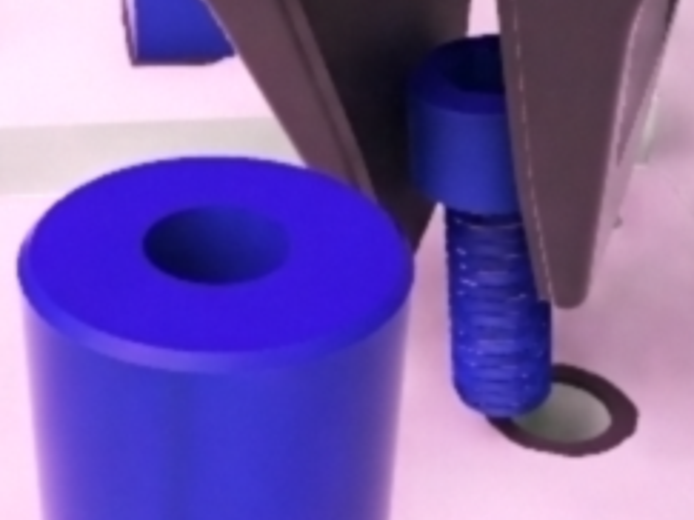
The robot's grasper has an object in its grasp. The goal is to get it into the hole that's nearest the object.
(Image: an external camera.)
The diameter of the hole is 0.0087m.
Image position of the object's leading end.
(501, 385)
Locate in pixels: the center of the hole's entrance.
(558, 407)
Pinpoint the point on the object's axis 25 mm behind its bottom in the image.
(495, 107)
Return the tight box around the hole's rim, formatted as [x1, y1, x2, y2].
[505, 375, 611, 442]
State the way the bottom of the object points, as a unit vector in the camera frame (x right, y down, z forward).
[0.10, 0.79, 0.60]
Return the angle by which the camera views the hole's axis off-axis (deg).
53°
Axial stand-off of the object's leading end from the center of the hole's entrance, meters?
0.0023 m
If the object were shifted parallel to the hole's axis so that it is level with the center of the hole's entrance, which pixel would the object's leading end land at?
(498, 408)
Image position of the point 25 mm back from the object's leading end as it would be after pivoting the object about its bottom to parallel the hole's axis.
(544, 100)
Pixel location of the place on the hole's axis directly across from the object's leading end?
(562, 385)
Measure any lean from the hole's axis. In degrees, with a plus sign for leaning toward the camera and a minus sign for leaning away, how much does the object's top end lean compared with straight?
+4°
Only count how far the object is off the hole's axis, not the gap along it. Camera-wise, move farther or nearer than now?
Farther
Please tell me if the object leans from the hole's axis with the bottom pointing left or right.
Right
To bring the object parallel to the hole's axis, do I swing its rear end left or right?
Right
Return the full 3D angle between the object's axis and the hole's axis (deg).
8°
